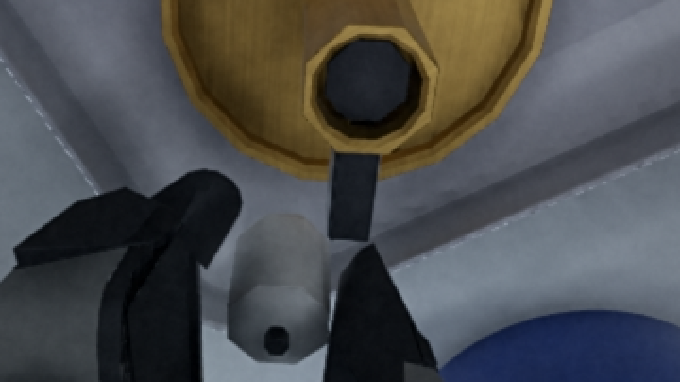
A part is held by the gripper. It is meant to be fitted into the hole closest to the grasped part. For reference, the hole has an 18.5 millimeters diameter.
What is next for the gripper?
Swing the part's tail end 4.9° toward the viewer, pivoting on its leading end. Move the part 16.1 mm to the right and 23.2 mm toward the viewer. Then guide it straight in.
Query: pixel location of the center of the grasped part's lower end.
(283, 246)
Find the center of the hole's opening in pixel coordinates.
(369, 92)
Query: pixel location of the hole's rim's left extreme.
(313, 96)
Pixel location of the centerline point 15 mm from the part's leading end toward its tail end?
(279, 298)
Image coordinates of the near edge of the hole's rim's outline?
(368, 36)
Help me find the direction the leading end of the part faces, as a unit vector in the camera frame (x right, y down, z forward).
[0.08, -0.60, 0.79]
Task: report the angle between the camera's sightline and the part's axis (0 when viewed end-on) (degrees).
34.9
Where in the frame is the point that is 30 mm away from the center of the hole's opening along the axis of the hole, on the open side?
(382, 163)
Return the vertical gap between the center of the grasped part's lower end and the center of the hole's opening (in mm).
12.1
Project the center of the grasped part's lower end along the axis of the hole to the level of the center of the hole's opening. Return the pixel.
(284, 214)
